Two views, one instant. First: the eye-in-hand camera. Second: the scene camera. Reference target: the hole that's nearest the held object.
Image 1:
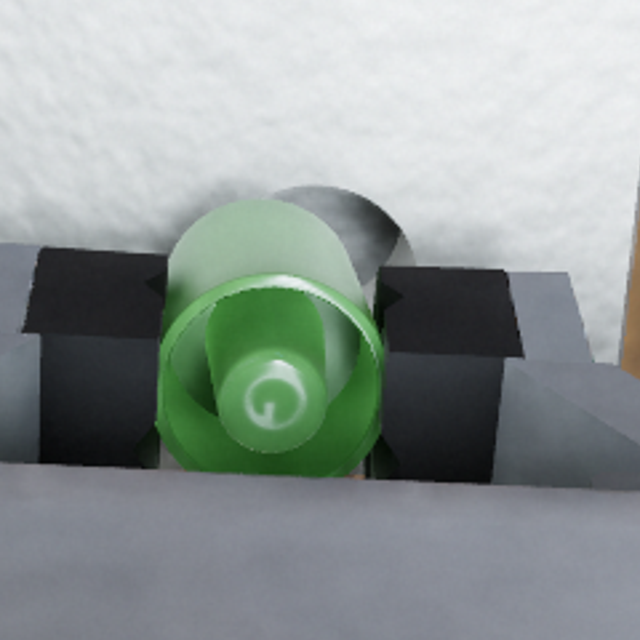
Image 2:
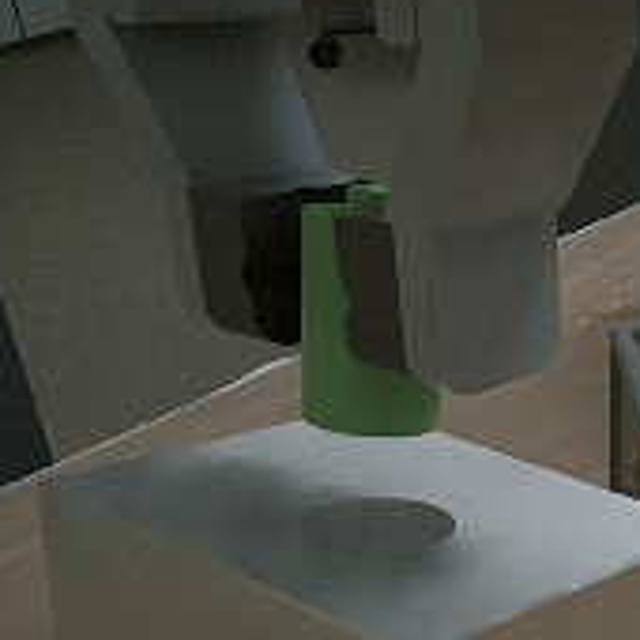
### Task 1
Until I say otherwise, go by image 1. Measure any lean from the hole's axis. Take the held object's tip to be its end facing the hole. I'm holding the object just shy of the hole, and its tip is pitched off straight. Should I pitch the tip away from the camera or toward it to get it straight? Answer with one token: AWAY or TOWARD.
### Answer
TOWARD
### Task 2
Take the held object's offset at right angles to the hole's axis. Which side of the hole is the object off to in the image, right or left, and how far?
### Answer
Left, 4.5 mm
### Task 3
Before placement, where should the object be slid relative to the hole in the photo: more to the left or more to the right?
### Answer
It should be slid more to the right.
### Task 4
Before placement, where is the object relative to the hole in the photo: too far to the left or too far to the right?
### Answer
It's too far to the left.
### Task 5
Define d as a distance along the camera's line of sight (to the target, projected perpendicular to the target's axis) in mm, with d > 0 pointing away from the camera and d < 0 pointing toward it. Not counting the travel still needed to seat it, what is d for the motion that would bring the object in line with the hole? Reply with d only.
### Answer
4.5
